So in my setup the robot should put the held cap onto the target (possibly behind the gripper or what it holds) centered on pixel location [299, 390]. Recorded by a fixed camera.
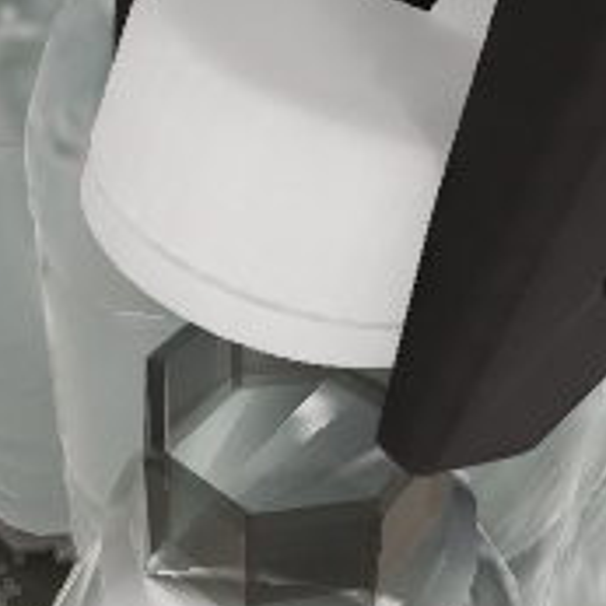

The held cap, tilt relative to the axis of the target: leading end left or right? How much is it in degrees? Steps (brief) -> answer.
Leading end at [294, 231]
10 mm back along its center line: [340, 102]
If it were straight, that would be at [297, 112]
The difference has a component of 42.8 px right
At about 15.74 px/mm, that's 42.8 / 15.74 = 2.7 mm
Its back end leans asin(2.7 / 10) = 16° that way, so its leading end points left
Final answer: Left, 16 degrees
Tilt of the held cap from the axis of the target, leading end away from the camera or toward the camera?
Toward
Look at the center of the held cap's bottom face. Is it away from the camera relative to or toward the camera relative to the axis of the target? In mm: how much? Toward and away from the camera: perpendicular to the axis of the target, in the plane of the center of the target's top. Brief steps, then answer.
Leading end at [294, 231], target at [299, 390]
Gap along the axis ≈ 13.9 mm
Pushed straight on, it lands at [289, 372]
Its miss has a component of 18.2 px away from the camera
Scale that way ≈ 10.8 px/mm
Offset = 18.2 / 10.8 = 1.7 mm
Final answer: Away, 1.7 mm
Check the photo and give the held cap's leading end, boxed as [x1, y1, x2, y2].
[78, 126, 489, 372]
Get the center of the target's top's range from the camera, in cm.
8.4 cm
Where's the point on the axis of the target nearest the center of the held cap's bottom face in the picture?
[304, 249]
